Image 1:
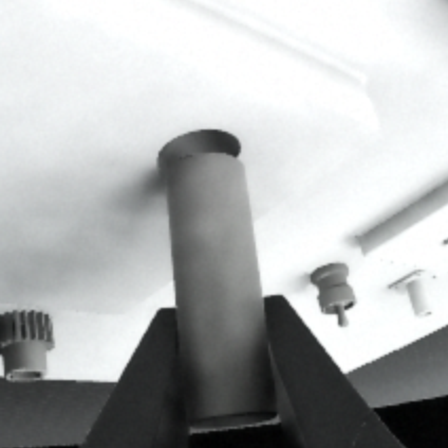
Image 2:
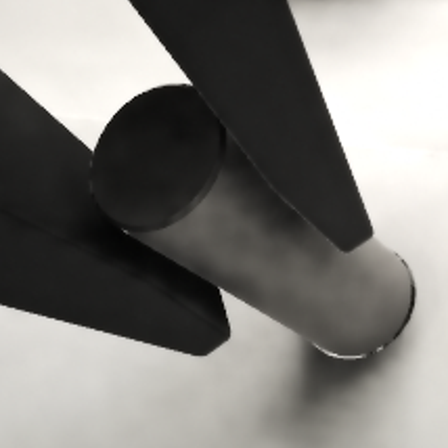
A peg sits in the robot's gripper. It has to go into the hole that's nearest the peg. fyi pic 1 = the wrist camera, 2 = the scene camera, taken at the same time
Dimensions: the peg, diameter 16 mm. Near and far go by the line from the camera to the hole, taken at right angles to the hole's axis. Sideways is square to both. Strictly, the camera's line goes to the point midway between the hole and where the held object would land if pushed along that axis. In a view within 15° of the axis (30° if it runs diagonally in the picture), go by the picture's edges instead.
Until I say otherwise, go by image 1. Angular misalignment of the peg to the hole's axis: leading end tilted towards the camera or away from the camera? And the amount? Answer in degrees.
3° towards

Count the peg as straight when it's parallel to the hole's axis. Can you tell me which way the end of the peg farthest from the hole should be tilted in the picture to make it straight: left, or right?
Right

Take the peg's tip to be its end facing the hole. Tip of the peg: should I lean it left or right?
Left.

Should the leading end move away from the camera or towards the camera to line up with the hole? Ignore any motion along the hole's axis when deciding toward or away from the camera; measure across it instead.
Towards
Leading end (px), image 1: [205, 171]
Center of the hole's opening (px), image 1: [199, 155]
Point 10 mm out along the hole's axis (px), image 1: [208, 198]
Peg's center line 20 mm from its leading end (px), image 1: [215, 265]
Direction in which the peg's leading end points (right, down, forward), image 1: [-0.11, -0.89, 0.44]
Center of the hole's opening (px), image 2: [356, 300]
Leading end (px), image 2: [357, 299]
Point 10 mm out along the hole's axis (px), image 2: [329, 271]
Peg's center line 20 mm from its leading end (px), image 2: [289, 251]
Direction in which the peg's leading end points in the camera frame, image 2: [0.41, 0.31, 0.86]
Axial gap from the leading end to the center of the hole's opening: 2.9 mm
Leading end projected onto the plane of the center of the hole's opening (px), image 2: [364, 307]
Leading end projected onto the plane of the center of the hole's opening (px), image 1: [202, 159]

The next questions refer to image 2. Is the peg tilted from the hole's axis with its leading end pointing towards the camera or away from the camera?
Away

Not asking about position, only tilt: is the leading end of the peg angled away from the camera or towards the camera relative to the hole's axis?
Away

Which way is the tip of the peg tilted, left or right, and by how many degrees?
Right, 6 degrees
